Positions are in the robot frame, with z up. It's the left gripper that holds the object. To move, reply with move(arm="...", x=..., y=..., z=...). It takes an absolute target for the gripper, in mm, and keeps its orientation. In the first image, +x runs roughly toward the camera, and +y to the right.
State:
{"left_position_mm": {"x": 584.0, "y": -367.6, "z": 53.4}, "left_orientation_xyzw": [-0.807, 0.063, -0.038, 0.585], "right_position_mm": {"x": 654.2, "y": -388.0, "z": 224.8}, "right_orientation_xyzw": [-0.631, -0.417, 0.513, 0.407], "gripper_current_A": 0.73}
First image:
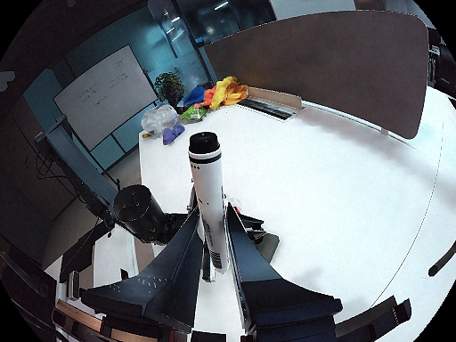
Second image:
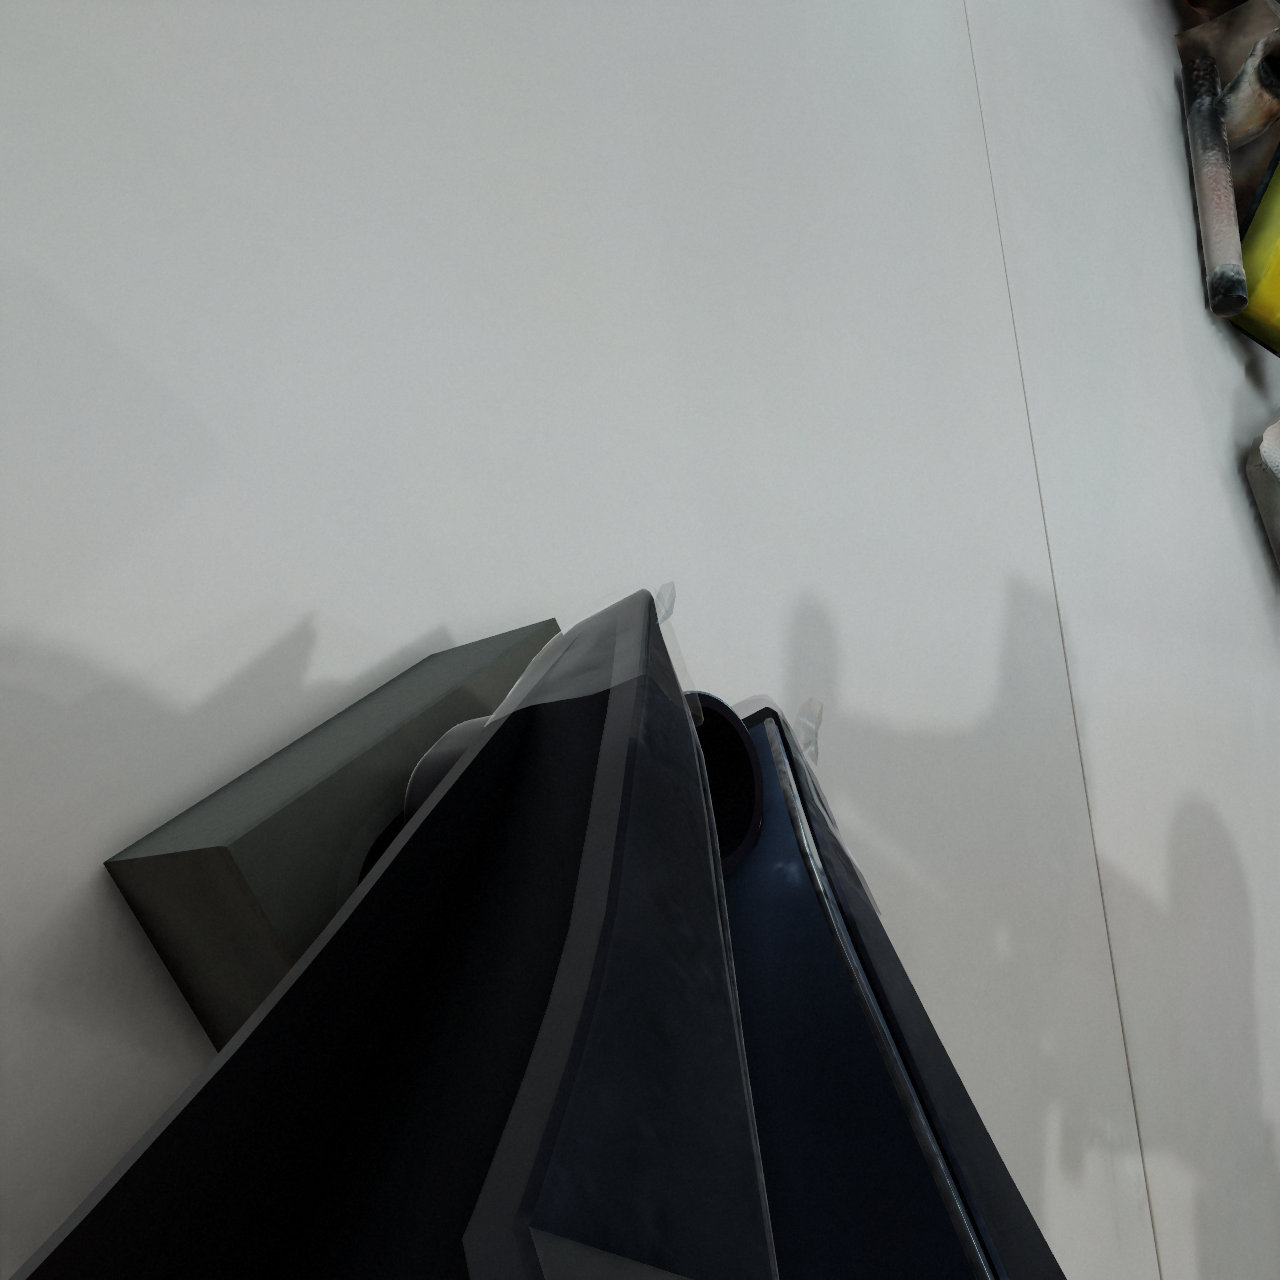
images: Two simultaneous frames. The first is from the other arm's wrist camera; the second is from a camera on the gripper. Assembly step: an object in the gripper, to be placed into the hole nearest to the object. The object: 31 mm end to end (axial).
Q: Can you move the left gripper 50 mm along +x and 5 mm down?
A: move(arm="left", x=634.0, y=-367.6, z=48.4)

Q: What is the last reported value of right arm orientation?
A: [-0.631, -0.417, 0.513, 0.407]
